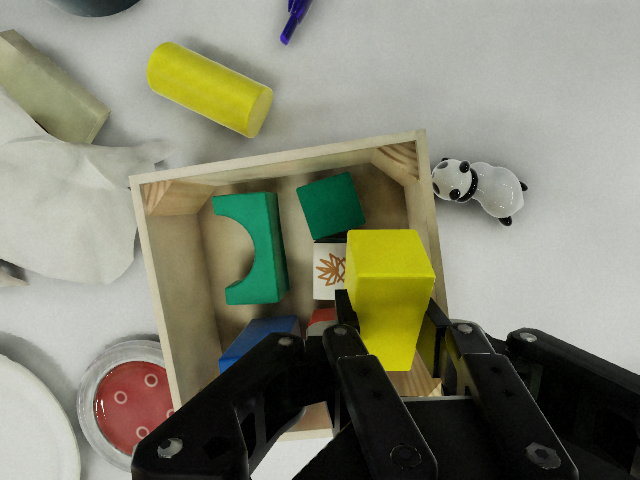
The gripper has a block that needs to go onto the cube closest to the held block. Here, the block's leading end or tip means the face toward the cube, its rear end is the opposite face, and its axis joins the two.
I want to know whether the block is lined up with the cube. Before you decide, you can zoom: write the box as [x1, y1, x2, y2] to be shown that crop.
[250, 170, 470, 390]
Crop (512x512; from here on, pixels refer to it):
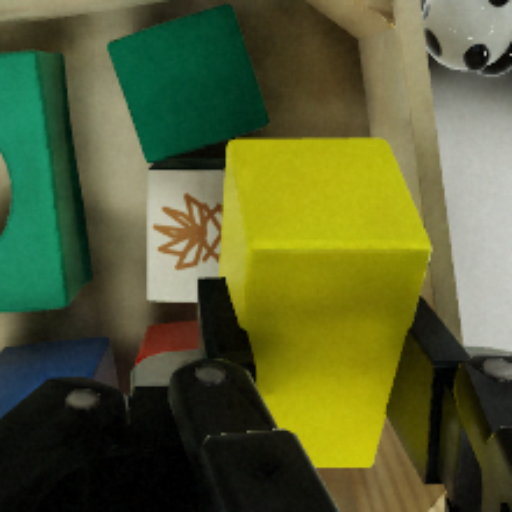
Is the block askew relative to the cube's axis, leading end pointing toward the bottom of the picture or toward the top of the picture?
Up
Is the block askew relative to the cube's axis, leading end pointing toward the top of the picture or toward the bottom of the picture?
Up
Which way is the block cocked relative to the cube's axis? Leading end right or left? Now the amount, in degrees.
5° left
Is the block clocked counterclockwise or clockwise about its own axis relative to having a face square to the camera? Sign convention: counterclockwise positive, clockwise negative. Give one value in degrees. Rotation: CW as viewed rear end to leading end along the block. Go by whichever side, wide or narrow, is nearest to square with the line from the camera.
-13
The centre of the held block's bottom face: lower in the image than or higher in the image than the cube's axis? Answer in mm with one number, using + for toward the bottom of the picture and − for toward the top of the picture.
0.1
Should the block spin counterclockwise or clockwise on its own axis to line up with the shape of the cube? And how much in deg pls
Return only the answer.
1° counterclockwise
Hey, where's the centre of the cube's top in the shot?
(213, 237)
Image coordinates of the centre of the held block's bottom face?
(292, 256)
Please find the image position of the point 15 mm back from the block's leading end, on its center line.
(302, 313)
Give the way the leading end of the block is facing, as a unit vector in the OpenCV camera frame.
[-0.02, -0.62, 0.78]
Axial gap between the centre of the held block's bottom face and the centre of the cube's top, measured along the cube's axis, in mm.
Hard to tell from nearly end-on: probably 7 to 27 mm. A side view would settle it.
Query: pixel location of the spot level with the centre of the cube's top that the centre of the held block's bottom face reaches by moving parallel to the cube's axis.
(286, 239)
